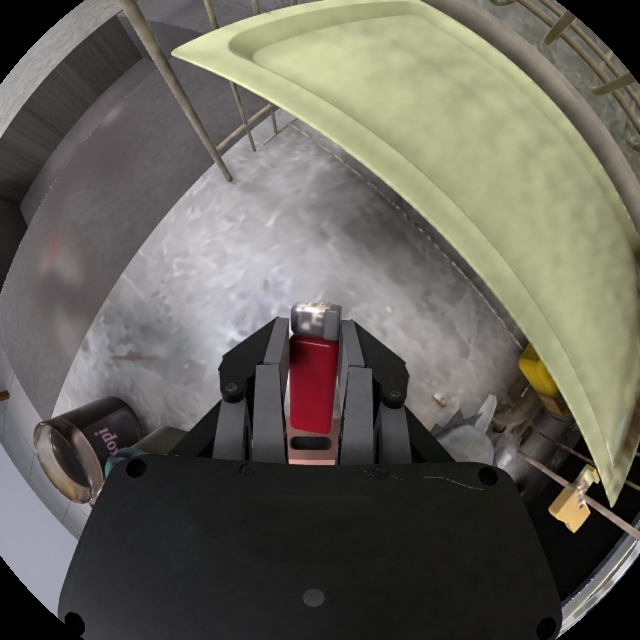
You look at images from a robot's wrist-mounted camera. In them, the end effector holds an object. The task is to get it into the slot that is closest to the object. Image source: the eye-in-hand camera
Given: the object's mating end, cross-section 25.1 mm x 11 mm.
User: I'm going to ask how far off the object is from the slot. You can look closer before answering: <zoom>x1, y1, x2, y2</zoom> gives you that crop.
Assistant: <zoom>200, 280, 400, 480</zoom>
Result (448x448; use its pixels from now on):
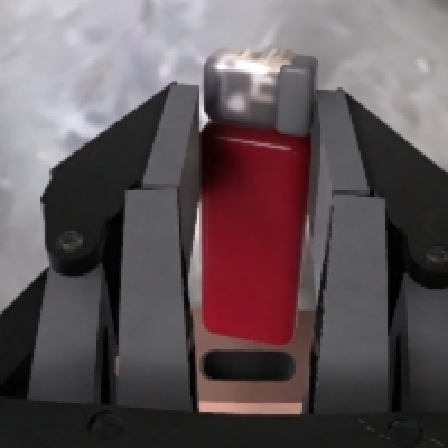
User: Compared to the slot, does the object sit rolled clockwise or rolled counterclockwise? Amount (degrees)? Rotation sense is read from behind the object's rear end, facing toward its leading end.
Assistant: 14° clockwise
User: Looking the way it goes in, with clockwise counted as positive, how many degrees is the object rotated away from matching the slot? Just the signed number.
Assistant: +14
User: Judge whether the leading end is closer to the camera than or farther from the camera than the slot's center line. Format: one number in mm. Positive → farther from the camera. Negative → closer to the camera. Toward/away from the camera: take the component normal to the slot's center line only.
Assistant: -6
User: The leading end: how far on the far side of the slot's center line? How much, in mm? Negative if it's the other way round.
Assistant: -6
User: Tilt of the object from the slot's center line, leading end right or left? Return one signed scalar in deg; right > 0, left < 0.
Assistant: -1
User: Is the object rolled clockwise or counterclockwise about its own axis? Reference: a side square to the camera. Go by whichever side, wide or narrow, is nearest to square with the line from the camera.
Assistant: Clockwise
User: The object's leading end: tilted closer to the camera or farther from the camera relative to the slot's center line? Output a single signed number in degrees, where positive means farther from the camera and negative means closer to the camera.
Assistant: -1
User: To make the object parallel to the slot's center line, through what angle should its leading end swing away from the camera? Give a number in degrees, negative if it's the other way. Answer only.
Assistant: 1
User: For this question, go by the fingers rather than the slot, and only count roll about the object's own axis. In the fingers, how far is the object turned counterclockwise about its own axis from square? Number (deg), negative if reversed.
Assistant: -13
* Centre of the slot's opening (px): (247, 365)
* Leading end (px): (248, 332)
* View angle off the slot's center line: 42°
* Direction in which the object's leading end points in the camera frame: [-0.05, 0.93, 0.37]
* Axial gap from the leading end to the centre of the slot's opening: 21 mm
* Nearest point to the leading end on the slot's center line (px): (248, 316)
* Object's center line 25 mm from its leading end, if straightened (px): (250, 261)
